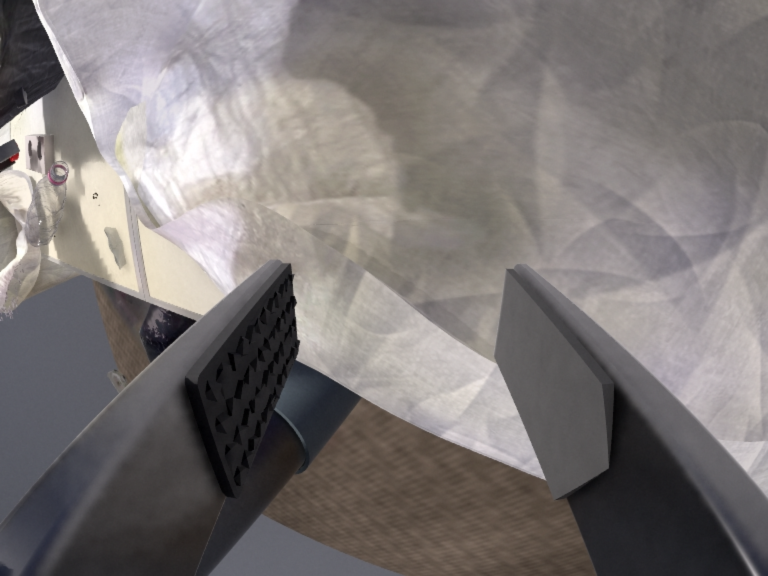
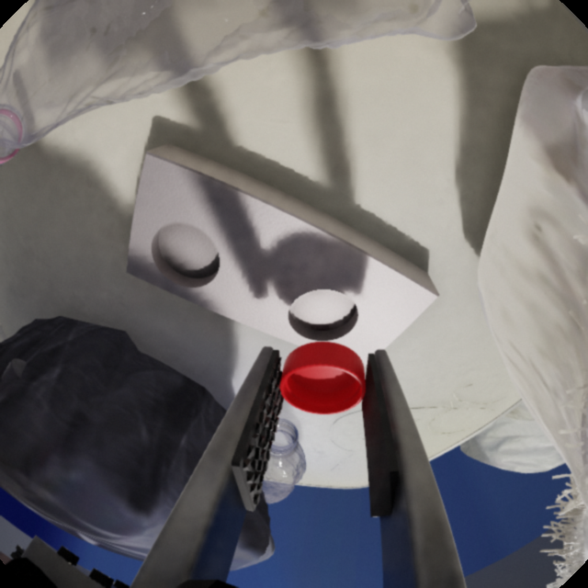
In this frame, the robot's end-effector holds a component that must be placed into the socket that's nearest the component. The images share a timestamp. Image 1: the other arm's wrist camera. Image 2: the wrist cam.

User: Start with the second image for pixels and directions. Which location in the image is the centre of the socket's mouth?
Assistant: (323, 317)
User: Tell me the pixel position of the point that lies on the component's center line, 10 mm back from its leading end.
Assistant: (322, 389)
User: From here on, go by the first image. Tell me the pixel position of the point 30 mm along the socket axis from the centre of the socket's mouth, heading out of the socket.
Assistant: (15, 152)
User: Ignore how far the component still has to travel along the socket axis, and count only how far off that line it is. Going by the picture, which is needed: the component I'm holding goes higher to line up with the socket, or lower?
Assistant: lower
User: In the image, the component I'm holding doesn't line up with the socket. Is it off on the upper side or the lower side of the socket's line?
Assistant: upper
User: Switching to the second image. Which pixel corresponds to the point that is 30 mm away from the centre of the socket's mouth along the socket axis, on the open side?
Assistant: (324, 373)
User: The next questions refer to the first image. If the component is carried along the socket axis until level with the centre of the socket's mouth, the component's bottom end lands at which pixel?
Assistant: (30, 148)
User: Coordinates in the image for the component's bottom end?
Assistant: (16, 151)
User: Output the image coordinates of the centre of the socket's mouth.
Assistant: (30, 149)
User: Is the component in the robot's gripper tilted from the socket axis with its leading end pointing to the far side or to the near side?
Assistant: far side
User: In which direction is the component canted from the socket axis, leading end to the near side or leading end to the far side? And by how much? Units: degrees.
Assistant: far side, 5 deg
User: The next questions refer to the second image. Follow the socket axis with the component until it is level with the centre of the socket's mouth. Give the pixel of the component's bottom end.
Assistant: (323, 320)
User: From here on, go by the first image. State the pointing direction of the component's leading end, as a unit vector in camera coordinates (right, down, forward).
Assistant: [0.30, -0.40, 0.86]
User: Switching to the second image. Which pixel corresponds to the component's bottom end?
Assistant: (324, 368)
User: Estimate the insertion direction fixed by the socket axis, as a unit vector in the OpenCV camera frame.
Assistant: [0.06, -0.62, 0.78]
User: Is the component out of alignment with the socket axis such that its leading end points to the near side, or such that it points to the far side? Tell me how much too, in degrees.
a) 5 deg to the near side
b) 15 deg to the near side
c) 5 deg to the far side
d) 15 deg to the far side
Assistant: c
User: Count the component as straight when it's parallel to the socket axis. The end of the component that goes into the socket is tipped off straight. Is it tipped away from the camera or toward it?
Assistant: away
